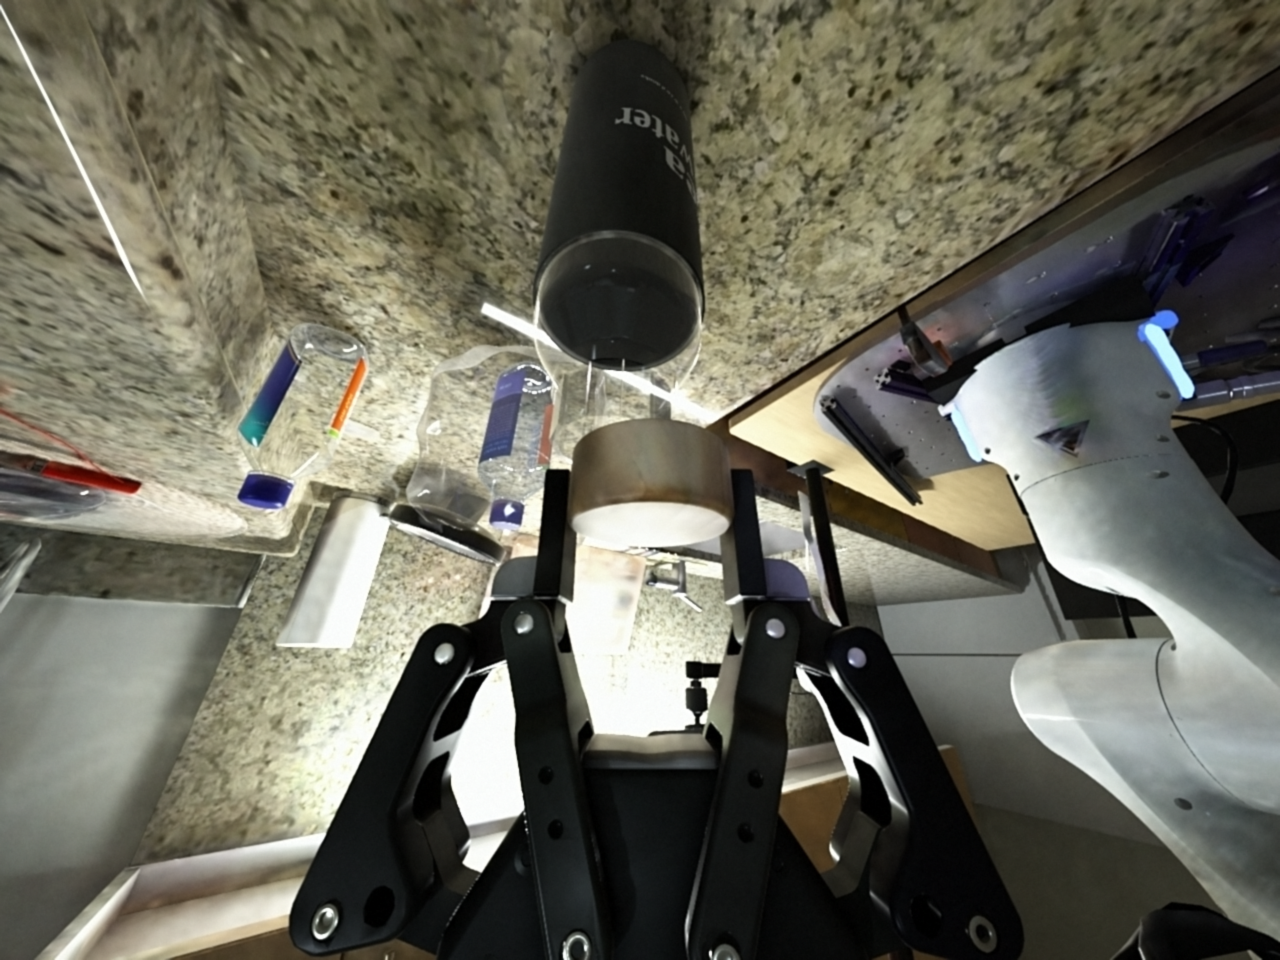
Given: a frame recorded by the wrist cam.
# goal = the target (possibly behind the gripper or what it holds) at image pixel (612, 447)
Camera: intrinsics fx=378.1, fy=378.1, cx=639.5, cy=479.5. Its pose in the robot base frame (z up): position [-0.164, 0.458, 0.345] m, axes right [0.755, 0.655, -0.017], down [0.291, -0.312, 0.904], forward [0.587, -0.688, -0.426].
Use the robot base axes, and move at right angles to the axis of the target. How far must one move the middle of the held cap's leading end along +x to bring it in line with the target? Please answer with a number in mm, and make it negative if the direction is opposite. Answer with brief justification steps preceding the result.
Move right ≈ -12.9 mm, along [0.78, 0.63, 0.00]
Move farther from the camera ≈ 8.5 mm, along [0.63, -0.78, 0.00]
x: -12.9 × 0.78 + 8.5 × 0.63 = -4.7 mm
So: -4.7
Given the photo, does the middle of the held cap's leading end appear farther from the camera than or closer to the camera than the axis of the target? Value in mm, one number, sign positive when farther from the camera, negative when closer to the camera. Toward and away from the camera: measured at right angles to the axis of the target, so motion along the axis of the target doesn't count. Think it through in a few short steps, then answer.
Leading end at (650, 459), target at (612, 447)
Gap along the axis ≈ 8.8 mm
Pushed straight on, it lands at (650, 435)
Its miss has a component of 12.9 px closer to the camera
Scale that way ≈ 1.51 px/mm
Offset = 12.9 / 1.51 = 8.5 mm
So: -8.5
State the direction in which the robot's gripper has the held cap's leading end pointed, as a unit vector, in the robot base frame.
[-0.03, 0.01, -1.00]
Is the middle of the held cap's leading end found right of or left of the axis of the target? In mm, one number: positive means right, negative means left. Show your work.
Leading end at (650, 459), target at (612, 447)
Gap along the axis ≈ 8.8 mm
Pushed straight on, it lands at (650, 435)
Its miss has a component of 37.7 px right
Scale that way ≈ 2.92 px/mm
Offset = 37.7 / 2.92 = 12.9 mm
So: 12.9
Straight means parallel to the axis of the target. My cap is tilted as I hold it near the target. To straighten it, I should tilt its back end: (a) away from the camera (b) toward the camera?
b
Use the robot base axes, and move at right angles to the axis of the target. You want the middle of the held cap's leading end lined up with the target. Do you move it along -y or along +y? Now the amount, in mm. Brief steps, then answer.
Move right ≈ -12.9 mm, along [0.78, 0.63, 0.00]
Move farther from the camera ≈ 8.5 mm, along [0.63, -0.78, 0.00]
y: -12.9 × 0.63 + 8.5 × -0.78 = -14.8 mm
So: 14.8 mm -y
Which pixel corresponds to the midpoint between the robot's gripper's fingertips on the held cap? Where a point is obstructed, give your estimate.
(649, 474)
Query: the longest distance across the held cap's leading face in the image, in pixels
156
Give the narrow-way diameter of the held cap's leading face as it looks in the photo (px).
71
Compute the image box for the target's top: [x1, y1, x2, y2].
[550, 411, 672, 473]
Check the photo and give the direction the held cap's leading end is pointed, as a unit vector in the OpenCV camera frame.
[0.01, -0.92, 0.40]
